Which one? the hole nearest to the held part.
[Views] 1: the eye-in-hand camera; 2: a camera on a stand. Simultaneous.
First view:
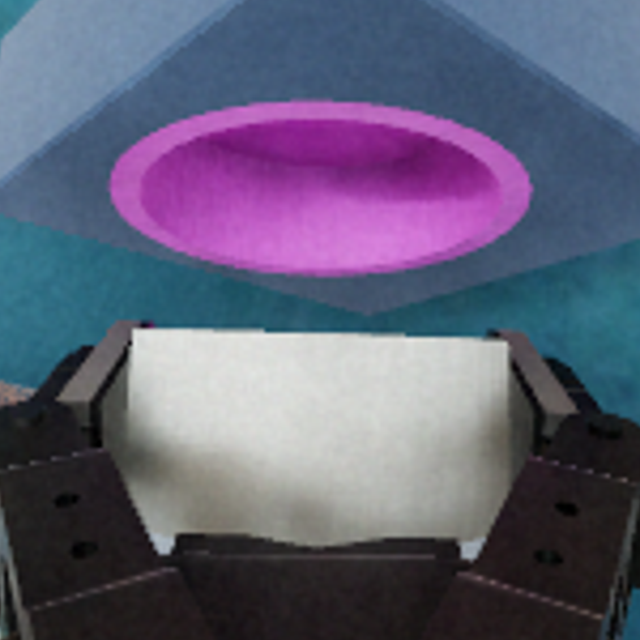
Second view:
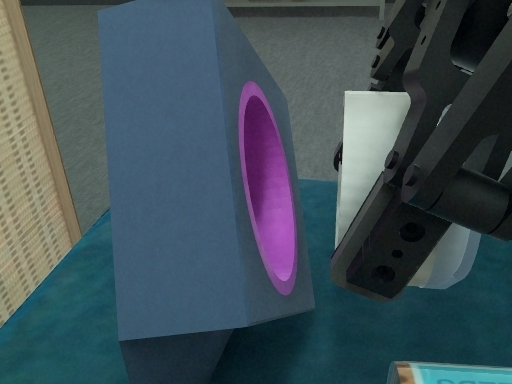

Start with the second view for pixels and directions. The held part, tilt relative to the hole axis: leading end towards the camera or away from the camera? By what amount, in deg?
Towards, 6°
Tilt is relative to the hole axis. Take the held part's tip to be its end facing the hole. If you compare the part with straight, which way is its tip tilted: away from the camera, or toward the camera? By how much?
Toward the camera, 6 degrees
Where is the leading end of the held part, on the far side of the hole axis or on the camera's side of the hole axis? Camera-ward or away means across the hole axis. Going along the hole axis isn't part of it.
Far side
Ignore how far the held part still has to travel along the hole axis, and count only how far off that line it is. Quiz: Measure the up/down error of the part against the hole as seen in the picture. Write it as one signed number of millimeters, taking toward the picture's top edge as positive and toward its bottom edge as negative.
-3.3 mm
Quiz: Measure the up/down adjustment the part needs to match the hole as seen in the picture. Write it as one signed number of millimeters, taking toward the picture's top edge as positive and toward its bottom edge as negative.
+3.3 mm
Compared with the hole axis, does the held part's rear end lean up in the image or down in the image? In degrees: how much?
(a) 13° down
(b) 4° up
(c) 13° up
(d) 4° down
a
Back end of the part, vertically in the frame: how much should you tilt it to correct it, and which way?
13°, up
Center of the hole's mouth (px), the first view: [321, 208]
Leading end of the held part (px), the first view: [321, 336]
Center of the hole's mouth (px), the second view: [272, 187]
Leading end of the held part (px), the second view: [339, 185]
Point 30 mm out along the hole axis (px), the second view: [357, 172]
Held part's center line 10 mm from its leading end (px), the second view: [368, 187]
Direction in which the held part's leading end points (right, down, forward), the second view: [-0.99, -0.05, 0.13]
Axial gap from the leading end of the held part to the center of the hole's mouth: 22.9 mm
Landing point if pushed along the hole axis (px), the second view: [275, 196]
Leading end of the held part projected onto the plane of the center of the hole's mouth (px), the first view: [323, 217]
